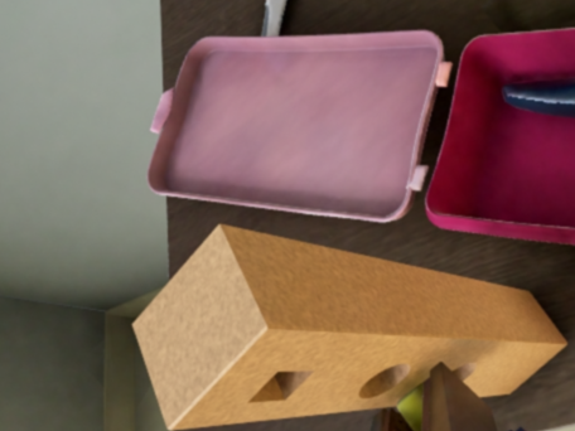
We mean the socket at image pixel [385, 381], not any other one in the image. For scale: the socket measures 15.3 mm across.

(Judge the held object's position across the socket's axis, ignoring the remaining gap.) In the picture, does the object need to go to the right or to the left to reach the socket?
It needs to go to the left.
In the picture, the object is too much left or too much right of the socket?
Too much right
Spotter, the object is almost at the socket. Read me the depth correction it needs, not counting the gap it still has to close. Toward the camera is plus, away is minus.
+12.3 mm
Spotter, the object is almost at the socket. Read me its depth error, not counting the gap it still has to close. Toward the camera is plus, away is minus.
-12.3 mm
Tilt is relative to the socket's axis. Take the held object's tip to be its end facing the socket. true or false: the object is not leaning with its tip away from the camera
true
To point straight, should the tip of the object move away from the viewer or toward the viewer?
away
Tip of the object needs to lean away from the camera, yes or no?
Yes
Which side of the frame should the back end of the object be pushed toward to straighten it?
Left
